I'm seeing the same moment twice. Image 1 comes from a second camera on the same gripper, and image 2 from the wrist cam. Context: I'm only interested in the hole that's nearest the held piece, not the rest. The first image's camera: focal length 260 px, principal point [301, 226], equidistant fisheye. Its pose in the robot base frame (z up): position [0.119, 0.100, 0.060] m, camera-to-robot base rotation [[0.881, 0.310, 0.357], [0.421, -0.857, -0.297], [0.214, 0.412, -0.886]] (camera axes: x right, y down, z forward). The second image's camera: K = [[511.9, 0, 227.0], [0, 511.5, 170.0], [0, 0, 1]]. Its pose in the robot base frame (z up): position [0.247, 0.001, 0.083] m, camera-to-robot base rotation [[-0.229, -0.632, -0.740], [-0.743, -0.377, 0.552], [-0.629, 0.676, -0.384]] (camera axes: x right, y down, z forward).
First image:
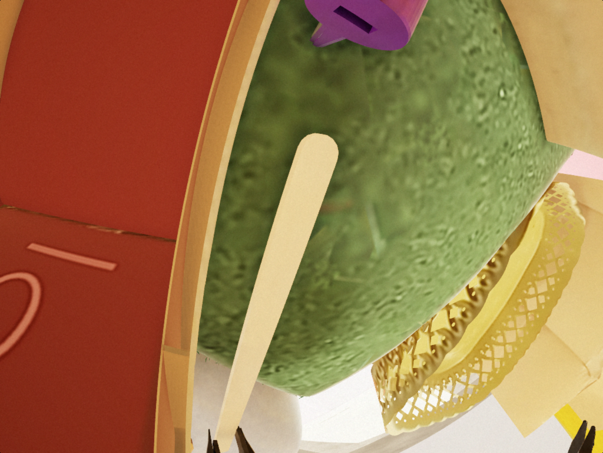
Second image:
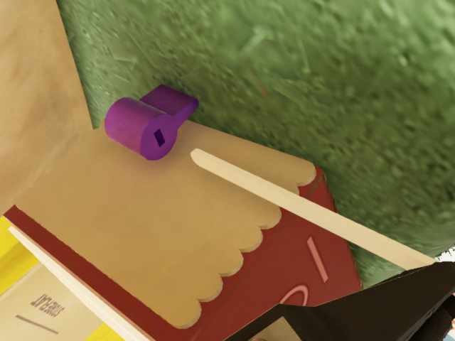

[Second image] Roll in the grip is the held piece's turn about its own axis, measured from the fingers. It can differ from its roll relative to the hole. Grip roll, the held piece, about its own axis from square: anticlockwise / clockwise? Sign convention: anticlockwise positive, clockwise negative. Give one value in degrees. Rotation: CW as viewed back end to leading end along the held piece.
-3
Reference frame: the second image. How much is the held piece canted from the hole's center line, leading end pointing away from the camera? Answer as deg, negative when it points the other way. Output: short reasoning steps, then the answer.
If it were straight, the held piece would be seen about 52° from end-on
It's seen about 46° from end-on
Its back end leans 52 - 46 = 6° nearer to the camera, so its leading end points further from the camera
=> 6
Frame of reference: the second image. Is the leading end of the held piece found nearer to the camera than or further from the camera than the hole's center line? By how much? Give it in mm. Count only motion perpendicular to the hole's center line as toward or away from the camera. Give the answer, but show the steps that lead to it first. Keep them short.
The second image: leading end at [193, 154], hole at [159, 137]
The first image: leading end at [324, 134], hole at [355, 20]
Let g be the gap along the axis, d the offset away from the second image's camera, and s the offset downward in the second image
s ≈ -0.1 mm
In the second image it looks 12.0 mm out along the axis: 0.74 g + 0.67 d = 12.0
In the first image it looks 3.5 mm across the axis (right is positive): -0.97 d - 0.26 s = 3.5
Solving: g = 19.5 mm, d = -3.6 mm
=> nearer, 3.6 mm
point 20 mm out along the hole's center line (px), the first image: [300, 128]
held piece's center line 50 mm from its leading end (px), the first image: [245, 370]
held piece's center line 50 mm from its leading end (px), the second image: [317, 214]
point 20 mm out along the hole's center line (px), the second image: [200, 158]
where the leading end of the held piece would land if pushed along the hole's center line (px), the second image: [153, 134]
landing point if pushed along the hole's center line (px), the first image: [377, 28]
